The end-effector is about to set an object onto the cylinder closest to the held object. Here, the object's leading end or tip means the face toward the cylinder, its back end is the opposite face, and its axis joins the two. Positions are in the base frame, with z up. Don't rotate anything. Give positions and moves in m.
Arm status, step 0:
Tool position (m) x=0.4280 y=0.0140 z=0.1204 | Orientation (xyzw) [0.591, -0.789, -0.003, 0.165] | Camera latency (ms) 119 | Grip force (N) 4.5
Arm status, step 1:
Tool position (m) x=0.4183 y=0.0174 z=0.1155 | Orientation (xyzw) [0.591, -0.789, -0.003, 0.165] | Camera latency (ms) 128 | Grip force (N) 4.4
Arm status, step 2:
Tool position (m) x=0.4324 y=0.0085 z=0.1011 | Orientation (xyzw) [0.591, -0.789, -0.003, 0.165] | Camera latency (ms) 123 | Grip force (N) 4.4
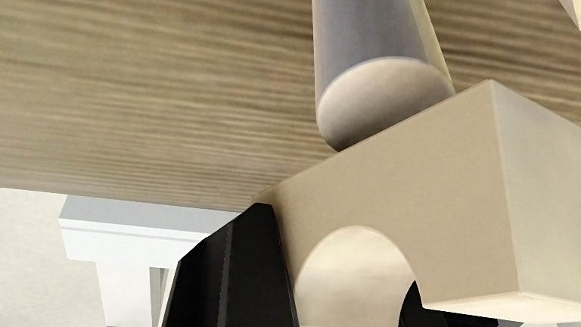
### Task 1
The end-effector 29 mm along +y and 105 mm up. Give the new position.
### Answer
x=0.4324 y=0.0375 z=0.2061
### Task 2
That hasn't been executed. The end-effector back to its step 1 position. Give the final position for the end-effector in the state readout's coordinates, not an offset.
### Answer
x=0.4183 y=0.0174 z=0.1155
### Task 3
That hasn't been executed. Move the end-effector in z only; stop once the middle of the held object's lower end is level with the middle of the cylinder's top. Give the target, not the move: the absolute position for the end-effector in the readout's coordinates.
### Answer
x=0.4324 y=0.0085 z=0.0862
